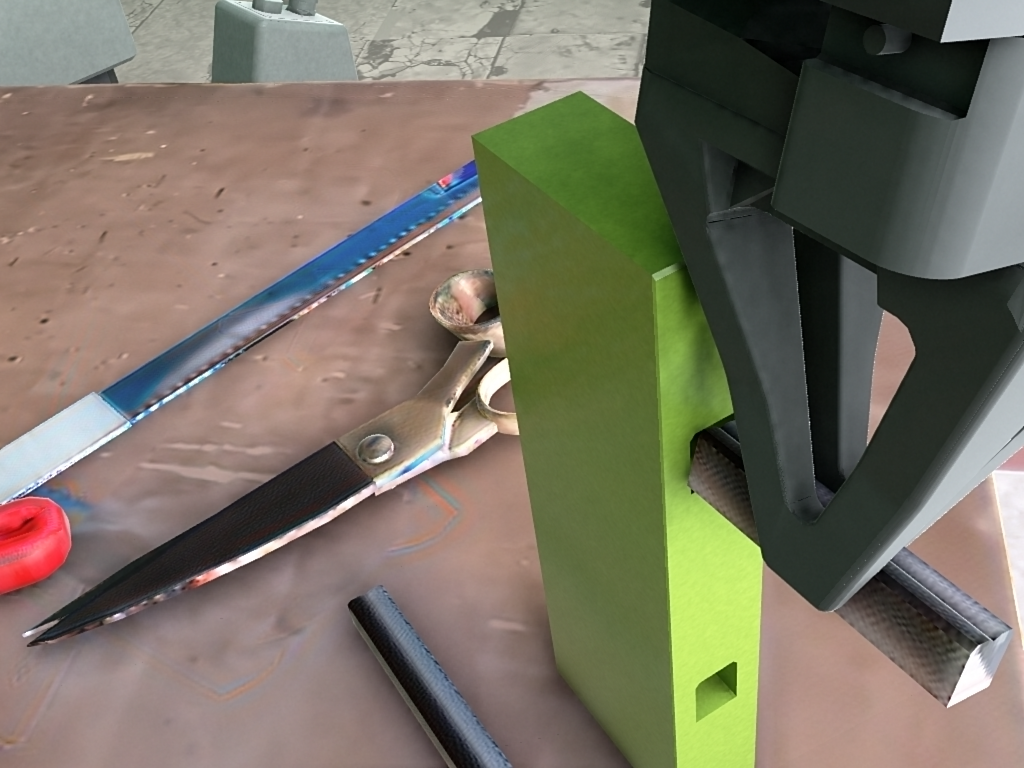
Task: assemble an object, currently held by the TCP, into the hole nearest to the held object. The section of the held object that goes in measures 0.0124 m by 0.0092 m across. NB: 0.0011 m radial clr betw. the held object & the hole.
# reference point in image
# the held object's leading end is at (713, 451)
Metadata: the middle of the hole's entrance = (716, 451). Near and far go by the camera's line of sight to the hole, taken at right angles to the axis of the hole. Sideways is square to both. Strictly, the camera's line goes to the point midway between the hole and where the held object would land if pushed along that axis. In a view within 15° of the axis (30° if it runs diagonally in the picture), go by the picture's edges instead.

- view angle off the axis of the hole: 57 deg

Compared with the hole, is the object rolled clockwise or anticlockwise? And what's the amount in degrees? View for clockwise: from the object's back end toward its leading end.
16 deg clockwise

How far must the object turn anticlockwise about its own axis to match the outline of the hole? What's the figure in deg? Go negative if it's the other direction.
16
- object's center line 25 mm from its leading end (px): (816, 537)
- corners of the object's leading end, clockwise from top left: (700, 430), (741, 418), (726, 472), (686, 485)
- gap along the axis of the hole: 1.2 mm

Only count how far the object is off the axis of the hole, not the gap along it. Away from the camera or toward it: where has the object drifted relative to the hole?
Toward it
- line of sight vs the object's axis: 56 deg

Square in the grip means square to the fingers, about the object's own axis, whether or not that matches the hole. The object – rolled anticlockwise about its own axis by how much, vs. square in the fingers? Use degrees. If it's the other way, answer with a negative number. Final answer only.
0
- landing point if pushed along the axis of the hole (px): (709, 448)

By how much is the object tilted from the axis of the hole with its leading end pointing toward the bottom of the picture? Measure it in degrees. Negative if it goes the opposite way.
1
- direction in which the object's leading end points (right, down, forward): [-0.53, -0.50, 0.68]
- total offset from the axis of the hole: 2.4 mm
